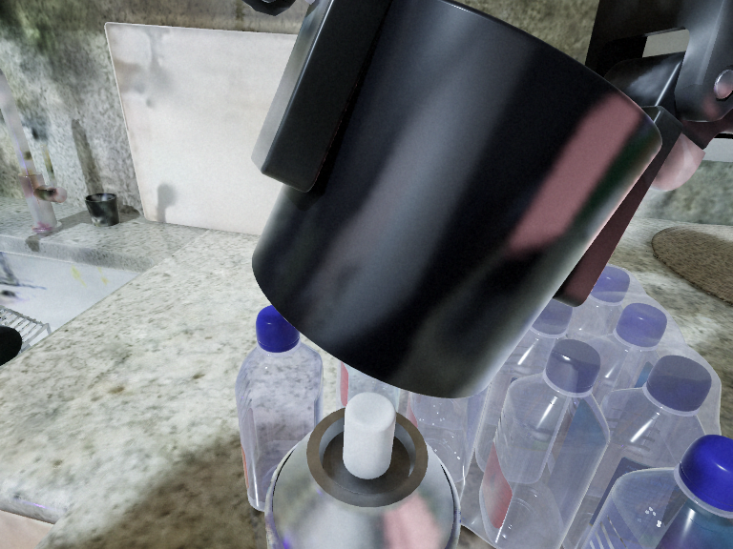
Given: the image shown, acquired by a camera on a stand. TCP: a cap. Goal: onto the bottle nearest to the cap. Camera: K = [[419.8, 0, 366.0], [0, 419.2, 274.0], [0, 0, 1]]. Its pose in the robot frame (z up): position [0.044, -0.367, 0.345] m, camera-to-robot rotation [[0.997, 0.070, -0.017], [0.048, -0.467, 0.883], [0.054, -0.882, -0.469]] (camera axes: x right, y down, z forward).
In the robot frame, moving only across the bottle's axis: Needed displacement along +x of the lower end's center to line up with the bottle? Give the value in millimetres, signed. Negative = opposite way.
+0.5
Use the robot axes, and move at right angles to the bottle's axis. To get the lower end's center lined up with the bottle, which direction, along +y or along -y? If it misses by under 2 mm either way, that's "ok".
ok
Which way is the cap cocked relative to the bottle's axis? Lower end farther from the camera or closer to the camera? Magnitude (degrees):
closer, 7.9°
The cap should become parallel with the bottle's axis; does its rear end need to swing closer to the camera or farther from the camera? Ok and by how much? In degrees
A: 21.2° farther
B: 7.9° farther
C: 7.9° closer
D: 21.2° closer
C
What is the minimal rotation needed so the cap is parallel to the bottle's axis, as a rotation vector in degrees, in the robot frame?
[7, -23, 0]
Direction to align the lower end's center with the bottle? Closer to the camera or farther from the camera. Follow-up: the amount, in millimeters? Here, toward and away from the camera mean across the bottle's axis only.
closer, 0.1 mm
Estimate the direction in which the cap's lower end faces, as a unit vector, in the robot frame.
[-0.40, -0.12, -0.91]
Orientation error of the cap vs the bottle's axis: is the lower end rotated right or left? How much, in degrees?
left, 23.2°
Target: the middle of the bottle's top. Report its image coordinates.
(370, 408)
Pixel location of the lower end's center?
(376, 303)
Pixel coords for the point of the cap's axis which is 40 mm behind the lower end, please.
(484, 113)
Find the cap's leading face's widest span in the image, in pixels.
269 px
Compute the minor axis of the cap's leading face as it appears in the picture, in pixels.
105 px
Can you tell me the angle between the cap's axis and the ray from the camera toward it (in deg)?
68.0°
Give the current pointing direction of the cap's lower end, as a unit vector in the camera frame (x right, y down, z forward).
[-0.45, 0.83, 0.33]
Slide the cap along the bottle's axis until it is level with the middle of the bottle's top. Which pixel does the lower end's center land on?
(368, 407)
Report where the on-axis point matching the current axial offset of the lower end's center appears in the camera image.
(378, 304)
